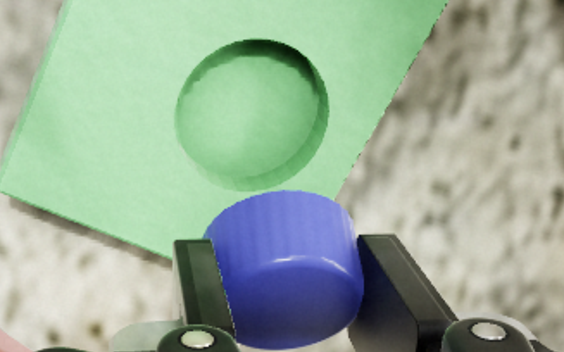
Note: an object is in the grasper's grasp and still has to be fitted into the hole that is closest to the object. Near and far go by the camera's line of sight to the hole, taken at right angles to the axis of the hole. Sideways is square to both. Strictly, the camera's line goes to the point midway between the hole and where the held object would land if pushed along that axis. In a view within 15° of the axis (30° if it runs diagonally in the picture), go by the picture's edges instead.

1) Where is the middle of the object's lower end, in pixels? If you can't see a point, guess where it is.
(277, 243)

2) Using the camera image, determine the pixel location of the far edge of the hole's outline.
(285, 181)

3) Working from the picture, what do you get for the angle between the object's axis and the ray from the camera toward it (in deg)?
50°

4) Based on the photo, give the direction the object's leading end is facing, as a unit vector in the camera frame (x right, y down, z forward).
[-0.03, -0.80, 0.59]

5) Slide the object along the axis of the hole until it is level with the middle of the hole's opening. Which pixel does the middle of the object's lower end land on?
(251, 190)

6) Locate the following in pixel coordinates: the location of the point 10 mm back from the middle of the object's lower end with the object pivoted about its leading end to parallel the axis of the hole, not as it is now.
(287, 264)

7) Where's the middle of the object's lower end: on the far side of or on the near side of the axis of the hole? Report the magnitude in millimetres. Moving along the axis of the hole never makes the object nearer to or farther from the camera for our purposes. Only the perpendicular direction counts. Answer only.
Far side, 15 mm

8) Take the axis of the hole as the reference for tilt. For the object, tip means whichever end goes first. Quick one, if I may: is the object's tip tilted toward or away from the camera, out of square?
Toward

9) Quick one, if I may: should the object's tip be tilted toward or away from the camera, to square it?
Away

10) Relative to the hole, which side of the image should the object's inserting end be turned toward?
Left
